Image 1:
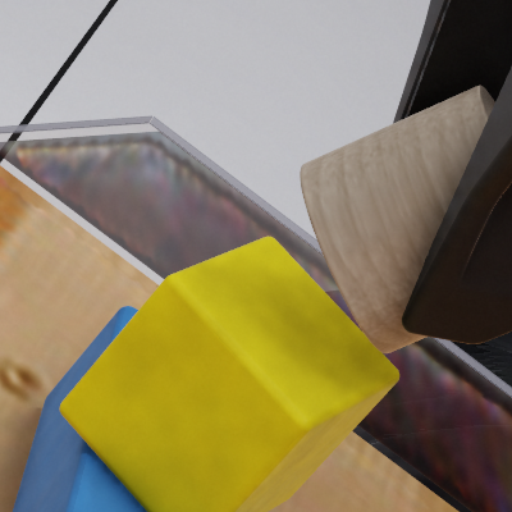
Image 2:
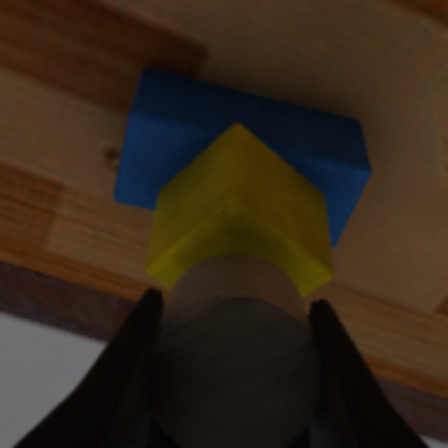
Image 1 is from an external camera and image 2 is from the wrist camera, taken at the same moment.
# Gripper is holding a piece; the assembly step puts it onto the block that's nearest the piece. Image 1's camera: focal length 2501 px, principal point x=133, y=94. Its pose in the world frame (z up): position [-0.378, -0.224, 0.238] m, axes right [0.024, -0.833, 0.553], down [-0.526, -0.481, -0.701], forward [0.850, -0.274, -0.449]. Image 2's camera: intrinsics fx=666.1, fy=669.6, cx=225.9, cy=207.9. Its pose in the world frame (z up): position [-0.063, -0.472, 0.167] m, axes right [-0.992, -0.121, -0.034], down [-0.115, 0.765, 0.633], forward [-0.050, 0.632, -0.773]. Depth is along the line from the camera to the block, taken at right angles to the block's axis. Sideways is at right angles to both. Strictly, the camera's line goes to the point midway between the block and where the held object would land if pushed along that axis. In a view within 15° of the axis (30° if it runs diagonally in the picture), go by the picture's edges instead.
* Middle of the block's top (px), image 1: x=290, y=324
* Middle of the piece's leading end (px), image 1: x=344, y=258
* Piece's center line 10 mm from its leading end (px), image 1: x=405, y=232
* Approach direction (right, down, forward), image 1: [-0.55, 0.70, 0.45]
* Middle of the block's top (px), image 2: x=239, y=275
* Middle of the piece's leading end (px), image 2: x=234, y=322
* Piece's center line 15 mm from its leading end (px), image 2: x=234, y=349
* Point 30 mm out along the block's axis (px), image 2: x=236, y=385
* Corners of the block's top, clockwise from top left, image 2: x=141, y=273, x=234, y=198, x=338, y=278, x=243, y=339
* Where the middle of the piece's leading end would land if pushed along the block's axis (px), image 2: x=236, y=275
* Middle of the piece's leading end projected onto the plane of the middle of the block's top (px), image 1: x=289, y=321
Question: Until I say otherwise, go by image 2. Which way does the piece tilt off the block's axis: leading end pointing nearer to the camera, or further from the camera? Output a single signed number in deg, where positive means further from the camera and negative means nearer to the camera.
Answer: 29
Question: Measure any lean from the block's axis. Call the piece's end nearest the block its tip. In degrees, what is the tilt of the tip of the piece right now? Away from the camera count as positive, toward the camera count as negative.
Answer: +29°
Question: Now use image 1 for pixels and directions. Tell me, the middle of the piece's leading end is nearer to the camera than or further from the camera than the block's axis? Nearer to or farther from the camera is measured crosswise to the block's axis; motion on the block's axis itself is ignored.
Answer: Further
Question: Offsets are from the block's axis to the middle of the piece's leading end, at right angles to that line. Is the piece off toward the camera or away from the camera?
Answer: away from the camera
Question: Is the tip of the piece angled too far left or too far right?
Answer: Too far left
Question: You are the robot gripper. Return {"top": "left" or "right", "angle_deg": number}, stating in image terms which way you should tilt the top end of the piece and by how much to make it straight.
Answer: {"top": "left", "angle_deg": 25}
